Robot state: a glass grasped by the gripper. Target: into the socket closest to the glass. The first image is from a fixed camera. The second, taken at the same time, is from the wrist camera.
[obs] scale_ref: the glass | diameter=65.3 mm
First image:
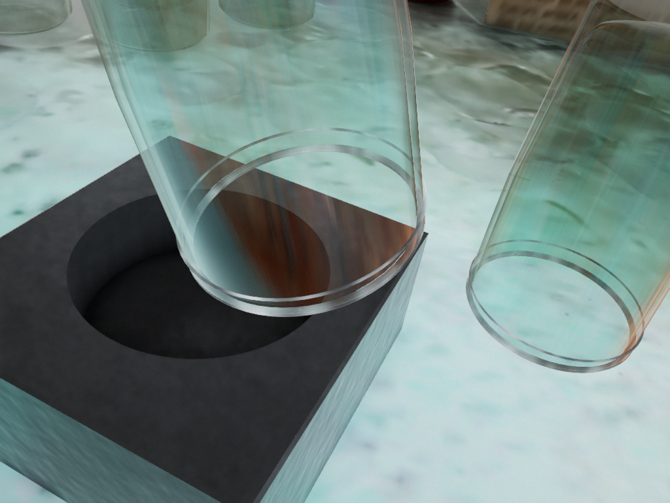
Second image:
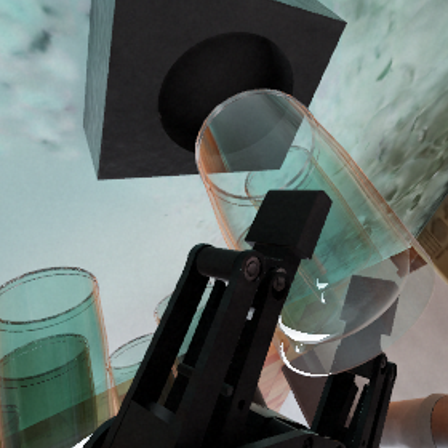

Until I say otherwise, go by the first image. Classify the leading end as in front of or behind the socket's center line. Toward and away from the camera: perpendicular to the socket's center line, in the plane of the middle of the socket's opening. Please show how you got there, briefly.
The first image: leading end at (304, 221), socket at (204, 260)
The second image: leading end at (258, 147), socket at (231, 100)
Let g be the gap along the axis, d the offset away from the first image's camera, and s the offset to the right in the first image
s ≈ 25.9 mm
In the first image it looks 9.6 mm out along the axis: 0.76 g + 0.65 d - 0.07 s = 9.6
In the second image it looks -2.7 mm across the axis (right is positive): 0.96 d - 0.27 s = -2.7
Solving: g = 11.2 mm, d = 4.5 mm
=> Behind
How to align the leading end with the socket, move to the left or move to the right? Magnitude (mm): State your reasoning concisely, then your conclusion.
Leading end at (304, 221), socket at (204, 260)
Gap along the axis ≈ 11.2 mm
Pushed straight in, it lands at (300, 254)
Its miss has a component of 95.7 px to the right
Scale that way ≈ 3.69 px/mm
Offset = 95.7 / 3.69 = 25.9 mm
=> Left, 25.9 mm
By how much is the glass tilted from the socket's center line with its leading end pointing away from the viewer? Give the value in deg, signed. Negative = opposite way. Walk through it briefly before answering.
If it were straight, the glass would be seen about 54° from end-on
It's seen about 48° from end-on
Its tail end leans 54 - 48 = 6° toward the viewer, so its leading end points away from the viewer
=> 6
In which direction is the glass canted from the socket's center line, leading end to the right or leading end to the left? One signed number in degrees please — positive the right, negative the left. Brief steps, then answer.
Leading end at (304, 221)
50 mm back along its center line: (261, 47)
If it were straight, that would be at (325, 35)
The difference has a component of 64.2 px to the left
At about 4.76 px/mm, that's 64.2 / 4.76 = 13.5 mm
Its tail end leans asin(13.5 / 50) = 16° that way, so its leading end points to the right
=> 16
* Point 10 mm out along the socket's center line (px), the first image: (203, 230)
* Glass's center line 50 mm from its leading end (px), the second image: (291, 201)
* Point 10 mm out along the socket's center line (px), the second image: (240, 112)
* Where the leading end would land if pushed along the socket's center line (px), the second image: (249, 135)
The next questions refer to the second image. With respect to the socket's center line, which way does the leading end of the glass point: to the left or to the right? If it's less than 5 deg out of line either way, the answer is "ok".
ok
